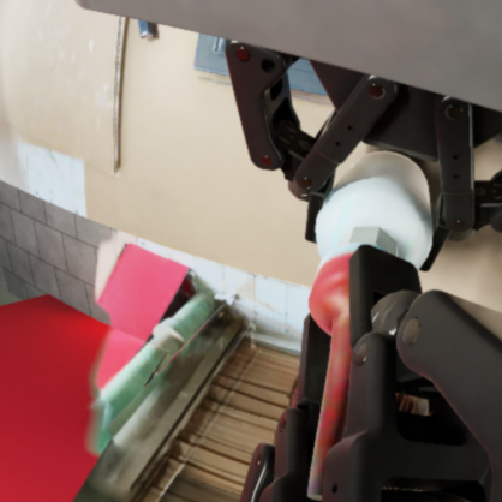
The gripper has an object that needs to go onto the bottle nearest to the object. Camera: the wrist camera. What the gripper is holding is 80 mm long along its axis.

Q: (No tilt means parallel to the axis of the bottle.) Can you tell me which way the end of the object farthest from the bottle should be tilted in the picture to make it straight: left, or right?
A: Left
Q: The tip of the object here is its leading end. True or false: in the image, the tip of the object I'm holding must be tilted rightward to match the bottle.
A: True
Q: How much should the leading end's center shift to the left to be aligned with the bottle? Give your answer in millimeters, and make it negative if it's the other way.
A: -1
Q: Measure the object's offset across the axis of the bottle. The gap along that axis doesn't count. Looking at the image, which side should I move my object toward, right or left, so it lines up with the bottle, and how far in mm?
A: Right, 1 mm
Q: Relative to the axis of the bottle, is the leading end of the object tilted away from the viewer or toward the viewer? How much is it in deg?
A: 8.0 degrees toward
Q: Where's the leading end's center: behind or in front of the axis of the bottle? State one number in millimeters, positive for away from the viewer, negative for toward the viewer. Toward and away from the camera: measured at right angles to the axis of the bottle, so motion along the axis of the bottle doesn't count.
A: -2
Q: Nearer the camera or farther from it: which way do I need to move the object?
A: Farther from it.
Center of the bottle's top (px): [364, 271]
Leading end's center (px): [360, 278]
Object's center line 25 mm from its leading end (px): [351, 328]
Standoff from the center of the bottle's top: 9 mm
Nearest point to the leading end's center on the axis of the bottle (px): [361, 283]
